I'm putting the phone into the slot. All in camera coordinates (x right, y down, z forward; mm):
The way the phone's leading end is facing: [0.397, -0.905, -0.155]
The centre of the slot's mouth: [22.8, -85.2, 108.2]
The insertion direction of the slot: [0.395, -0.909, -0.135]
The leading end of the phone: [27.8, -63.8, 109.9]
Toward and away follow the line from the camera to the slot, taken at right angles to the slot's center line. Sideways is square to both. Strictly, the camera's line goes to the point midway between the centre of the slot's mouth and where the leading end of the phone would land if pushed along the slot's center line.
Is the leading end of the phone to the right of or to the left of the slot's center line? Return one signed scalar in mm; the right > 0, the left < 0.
13
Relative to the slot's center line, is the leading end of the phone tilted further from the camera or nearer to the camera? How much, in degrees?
Nearer, 1 degree
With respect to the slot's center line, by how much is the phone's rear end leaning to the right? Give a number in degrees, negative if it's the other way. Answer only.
0
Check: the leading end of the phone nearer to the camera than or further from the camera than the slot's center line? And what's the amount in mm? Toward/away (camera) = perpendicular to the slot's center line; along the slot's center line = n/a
Nearer, 1 mm
